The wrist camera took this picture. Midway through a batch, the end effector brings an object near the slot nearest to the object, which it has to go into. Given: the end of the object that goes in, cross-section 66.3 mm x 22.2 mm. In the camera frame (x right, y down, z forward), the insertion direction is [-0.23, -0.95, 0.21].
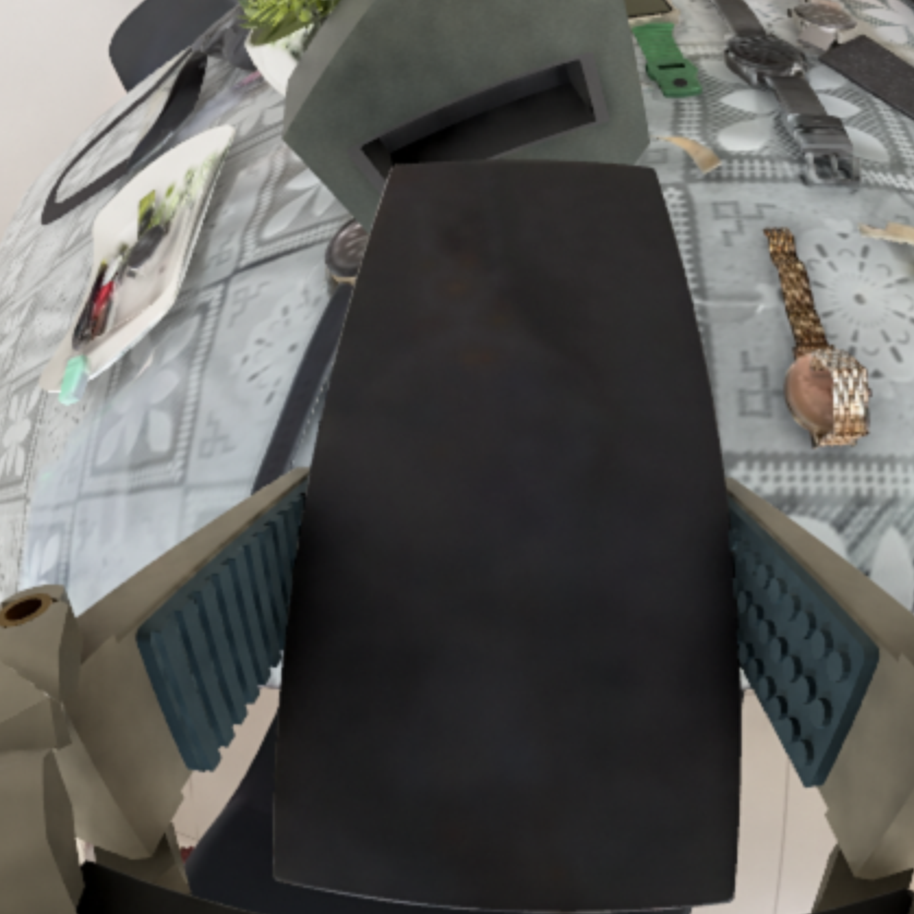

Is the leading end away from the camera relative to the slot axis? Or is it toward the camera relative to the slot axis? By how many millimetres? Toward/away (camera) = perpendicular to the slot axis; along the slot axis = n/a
3 mm toward
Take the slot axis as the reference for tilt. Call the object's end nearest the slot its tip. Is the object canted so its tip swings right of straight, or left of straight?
Right
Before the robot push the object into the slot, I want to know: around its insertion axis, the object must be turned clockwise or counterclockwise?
Counterclockwise
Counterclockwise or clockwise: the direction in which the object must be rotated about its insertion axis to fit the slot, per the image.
counterclockwise
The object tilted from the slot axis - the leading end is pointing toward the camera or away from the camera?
Away
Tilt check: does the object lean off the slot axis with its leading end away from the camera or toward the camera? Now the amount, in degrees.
10 degrees away
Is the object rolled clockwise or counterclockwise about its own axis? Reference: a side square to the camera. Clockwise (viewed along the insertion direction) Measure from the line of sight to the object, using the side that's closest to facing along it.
Counterclockwise
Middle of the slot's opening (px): (481, 127)
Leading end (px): (523, 192)
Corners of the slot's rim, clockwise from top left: (359, 147), (579, 58), (596, 121), (397, 197)
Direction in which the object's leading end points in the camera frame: [0.04, -0.95, 0.32]
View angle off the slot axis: 35 degrees
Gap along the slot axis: 40 mm
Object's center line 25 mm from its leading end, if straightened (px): (548, 258)
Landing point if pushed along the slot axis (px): (491, 116)
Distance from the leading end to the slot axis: 5 mm
